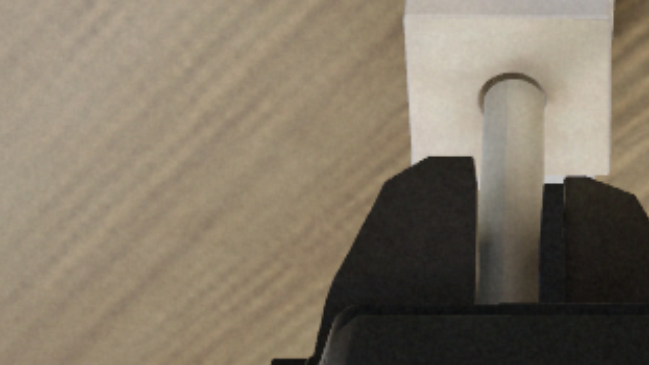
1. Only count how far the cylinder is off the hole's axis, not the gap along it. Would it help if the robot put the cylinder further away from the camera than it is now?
Yes

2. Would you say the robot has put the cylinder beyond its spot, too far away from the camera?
No
